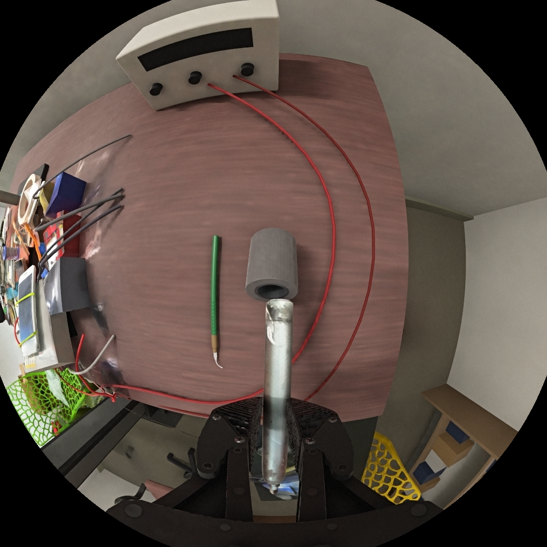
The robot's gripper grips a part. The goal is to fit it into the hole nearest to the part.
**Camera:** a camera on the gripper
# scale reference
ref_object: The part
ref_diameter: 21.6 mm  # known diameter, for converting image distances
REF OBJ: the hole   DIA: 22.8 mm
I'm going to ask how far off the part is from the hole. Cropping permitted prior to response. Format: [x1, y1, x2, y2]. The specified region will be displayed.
[220, 270, 360, 410]
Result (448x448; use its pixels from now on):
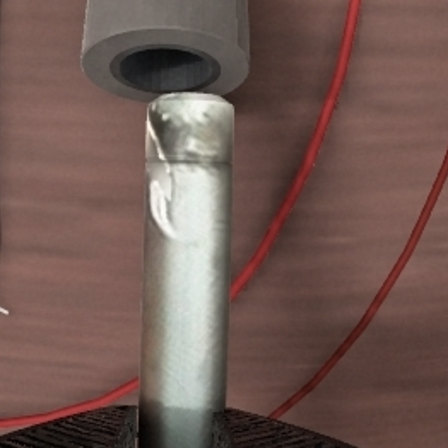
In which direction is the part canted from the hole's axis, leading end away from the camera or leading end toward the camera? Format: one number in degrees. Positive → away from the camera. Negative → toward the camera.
-17
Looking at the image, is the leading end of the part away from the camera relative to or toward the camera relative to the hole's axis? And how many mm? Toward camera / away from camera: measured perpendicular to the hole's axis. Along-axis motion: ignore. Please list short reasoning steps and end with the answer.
Leading end at [191, 97], hole at [165, 70]
Gap along the axis ≈ 4.2 mm
Pushed straight in, it lands at [191, 82]
Its miss has a component of 10.8 px away from the camera
Scale that way ≈ 1.77 px/mm
Offset = 10.8 / 1.77 = 6.1 mm
Answer: away, 6.1 mm
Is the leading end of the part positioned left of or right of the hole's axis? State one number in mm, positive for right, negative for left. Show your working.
Leading end at [191, 97], hole at [165, 70]
Gap along the axis ≈ 4.2 mm
Pushed straight in, it lands at [191, 82]
Its miss has a component of 26.3 px right
Scale that way ≈ 4.03 px/mm
Offset = 26.3 / 4.03 = 6.5 mm
Answer: +6.5
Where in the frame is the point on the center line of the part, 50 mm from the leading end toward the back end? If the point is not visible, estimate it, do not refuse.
[185, 296]
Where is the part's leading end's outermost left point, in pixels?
[152, 96]
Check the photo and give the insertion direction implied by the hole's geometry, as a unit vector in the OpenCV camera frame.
[0.03, -0.85, 0.53]
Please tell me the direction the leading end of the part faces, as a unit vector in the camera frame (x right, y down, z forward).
[0.03, -0.96, 0.27]
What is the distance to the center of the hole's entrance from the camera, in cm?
15.7 cm
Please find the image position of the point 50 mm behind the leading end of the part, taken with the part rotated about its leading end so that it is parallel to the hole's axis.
[187, 298]
